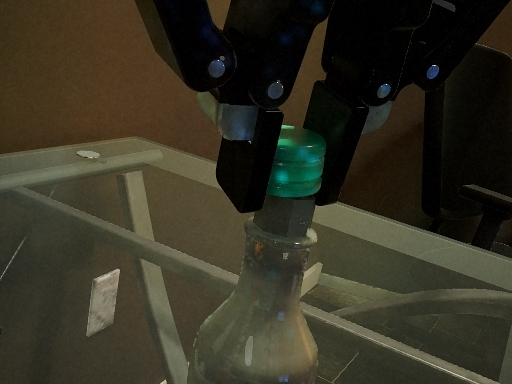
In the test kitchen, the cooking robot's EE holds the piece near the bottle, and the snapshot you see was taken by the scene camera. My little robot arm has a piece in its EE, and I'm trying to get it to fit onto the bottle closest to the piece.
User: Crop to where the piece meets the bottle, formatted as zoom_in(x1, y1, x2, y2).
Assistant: zoom_in(220, 100, 350, 230)
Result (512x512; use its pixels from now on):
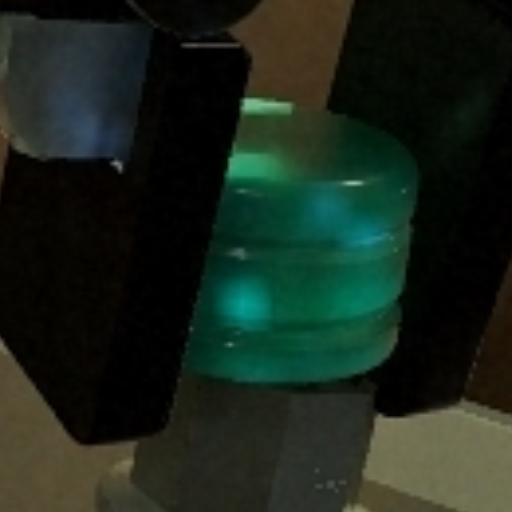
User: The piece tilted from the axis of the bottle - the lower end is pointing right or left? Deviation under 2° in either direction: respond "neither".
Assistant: right
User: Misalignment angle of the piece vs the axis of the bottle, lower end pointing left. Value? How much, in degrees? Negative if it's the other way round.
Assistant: -4
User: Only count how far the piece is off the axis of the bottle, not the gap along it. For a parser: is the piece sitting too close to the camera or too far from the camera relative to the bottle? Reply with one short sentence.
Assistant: It is too close to the camera.
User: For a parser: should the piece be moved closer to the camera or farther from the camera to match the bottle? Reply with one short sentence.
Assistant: It should be moved farther from the camera.
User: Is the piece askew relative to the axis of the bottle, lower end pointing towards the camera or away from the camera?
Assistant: away
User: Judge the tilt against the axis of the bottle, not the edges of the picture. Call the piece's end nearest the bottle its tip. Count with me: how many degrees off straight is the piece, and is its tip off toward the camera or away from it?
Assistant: 5 degrees, away from the camera.
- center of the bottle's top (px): (272, 354)
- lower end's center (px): (243, 327)
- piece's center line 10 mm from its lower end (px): (258, 216)
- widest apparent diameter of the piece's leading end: 304 px
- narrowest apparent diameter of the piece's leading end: 106 px
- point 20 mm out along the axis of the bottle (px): (318, 135)
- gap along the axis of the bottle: 3.6 mm
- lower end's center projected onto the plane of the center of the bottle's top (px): (235, 367)
